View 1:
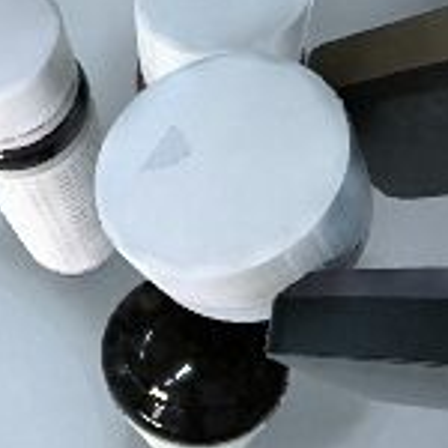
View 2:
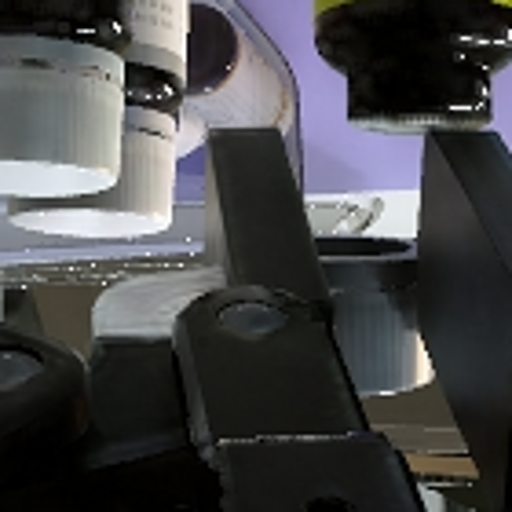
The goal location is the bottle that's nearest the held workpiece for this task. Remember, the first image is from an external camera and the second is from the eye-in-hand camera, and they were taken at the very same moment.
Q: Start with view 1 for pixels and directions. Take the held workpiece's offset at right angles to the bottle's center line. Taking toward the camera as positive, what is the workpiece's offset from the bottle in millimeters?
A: -10 mm
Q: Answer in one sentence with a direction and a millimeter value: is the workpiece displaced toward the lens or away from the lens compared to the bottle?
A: It is displaced 10 mm away from the lens.
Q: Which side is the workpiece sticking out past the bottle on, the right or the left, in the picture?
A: right
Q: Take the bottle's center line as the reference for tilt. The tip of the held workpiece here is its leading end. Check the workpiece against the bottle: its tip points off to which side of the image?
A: Right
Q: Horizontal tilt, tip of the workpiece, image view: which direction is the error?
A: Right
